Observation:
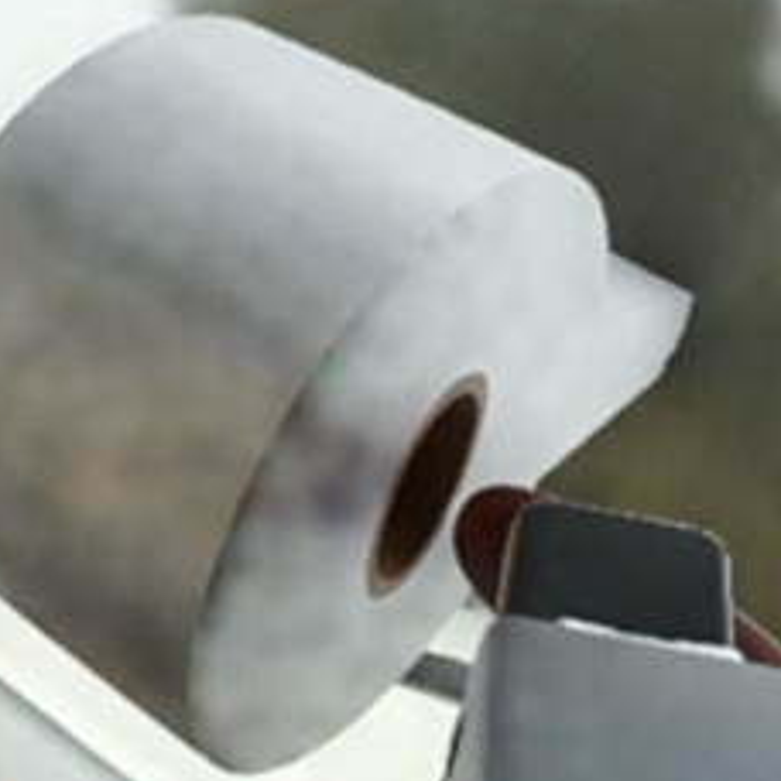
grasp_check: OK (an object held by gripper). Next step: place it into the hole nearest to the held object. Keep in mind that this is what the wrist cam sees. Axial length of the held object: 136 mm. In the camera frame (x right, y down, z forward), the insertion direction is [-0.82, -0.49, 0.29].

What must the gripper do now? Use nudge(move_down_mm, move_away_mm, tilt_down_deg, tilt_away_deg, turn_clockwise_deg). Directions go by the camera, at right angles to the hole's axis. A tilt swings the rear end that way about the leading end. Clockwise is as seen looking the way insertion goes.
nudge(0.0, -8.8, -5, 5, 0)

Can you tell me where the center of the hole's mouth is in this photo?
[427, 489]

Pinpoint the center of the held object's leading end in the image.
[461, 510]

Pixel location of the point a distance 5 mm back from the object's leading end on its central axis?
[494, 534]

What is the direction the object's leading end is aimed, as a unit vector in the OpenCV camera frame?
[-0.75, -0.54, 0.37]

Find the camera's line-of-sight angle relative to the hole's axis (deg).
70

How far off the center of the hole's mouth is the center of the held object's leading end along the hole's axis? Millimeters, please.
2 mm

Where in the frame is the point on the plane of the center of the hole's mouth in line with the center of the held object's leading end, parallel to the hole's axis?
[449, 502]

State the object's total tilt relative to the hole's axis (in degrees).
7
